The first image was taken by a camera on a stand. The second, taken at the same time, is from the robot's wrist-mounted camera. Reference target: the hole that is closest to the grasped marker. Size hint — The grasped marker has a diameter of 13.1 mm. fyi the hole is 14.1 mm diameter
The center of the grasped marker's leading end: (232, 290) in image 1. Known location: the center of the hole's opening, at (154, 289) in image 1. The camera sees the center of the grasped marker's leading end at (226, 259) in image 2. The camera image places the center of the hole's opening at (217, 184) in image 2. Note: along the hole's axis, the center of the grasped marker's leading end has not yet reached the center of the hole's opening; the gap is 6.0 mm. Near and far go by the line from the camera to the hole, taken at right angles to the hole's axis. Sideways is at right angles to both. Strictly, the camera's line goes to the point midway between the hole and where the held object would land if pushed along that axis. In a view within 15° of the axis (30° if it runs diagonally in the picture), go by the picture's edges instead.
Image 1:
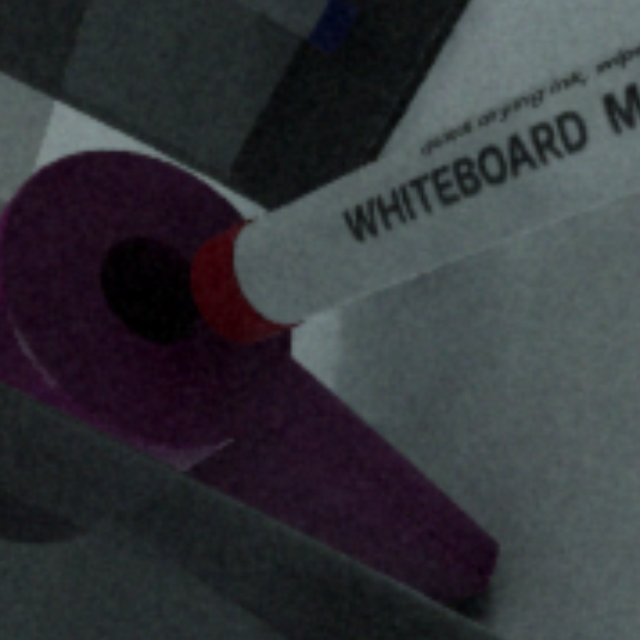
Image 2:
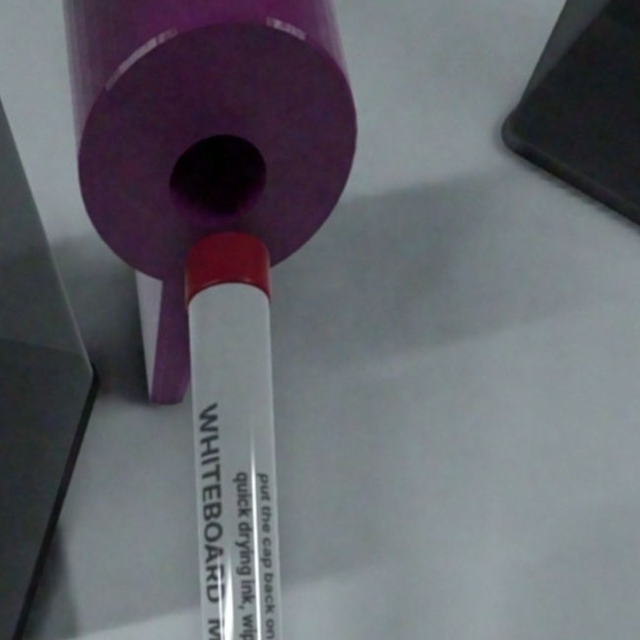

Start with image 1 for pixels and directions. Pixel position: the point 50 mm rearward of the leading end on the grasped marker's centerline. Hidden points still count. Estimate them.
(589, 136)
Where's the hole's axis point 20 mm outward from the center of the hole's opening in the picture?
(245, 206)
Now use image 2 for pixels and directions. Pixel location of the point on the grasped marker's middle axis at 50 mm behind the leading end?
(239, 582)
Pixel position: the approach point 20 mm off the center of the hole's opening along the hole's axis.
(235, 306)
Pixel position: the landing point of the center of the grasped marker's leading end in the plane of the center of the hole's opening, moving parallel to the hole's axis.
(221, 226)
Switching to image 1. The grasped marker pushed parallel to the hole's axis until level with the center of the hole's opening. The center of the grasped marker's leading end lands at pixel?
(206, 312)
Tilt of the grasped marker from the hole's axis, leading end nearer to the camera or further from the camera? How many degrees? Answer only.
0°
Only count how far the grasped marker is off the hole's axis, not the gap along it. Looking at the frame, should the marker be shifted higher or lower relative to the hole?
Higher
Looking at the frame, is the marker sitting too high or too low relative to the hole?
Too low
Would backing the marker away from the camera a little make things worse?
Yes
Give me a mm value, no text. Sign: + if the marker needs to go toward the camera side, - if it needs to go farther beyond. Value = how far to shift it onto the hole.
3.7
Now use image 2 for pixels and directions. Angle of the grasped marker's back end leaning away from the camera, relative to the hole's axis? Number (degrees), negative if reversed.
9
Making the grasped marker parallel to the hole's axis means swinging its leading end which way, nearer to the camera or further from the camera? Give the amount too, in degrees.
further, 9°
